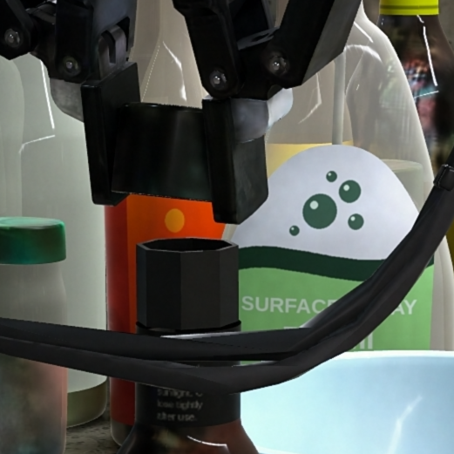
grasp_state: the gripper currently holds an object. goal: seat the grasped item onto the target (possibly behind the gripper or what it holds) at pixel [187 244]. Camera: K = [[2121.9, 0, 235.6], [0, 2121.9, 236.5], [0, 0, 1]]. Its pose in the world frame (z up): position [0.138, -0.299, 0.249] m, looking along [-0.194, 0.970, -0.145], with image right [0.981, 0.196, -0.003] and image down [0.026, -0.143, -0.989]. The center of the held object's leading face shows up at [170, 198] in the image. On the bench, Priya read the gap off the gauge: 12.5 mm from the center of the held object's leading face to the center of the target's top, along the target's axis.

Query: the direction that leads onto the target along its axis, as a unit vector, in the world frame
[0.00, 0.00, -1.00]

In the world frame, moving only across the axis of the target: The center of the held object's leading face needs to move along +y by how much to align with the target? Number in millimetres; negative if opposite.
-4.4

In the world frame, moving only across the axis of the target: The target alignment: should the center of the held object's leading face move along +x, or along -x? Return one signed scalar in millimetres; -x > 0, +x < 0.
-5.7

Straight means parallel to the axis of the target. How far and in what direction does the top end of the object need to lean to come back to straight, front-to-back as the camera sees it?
7° toward the camera

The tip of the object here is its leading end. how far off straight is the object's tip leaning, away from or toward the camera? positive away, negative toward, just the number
-7°

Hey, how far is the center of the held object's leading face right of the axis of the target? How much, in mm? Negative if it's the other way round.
-4.6

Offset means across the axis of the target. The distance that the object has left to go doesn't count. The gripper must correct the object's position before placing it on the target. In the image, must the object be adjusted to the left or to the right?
To the right

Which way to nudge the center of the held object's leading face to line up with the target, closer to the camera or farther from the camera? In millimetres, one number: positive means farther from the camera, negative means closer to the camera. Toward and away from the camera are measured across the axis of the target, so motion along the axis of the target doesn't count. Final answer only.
-5.5

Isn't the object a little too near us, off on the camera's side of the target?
No

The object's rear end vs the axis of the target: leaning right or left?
Right

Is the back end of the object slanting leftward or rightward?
It slants rightward.

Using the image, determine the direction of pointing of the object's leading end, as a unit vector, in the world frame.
[-0.09, -0.15, -0.98]

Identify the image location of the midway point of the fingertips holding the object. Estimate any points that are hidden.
[180, 204]

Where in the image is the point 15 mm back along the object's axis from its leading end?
[176, 145]

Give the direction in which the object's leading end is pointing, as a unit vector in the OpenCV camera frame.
[-0.11, 0.99, 0.01]

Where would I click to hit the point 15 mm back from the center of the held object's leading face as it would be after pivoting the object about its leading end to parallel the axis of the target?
[170, 145]

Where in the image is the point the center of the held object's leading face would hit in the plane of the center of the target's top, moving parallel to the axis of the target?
[171, 241]
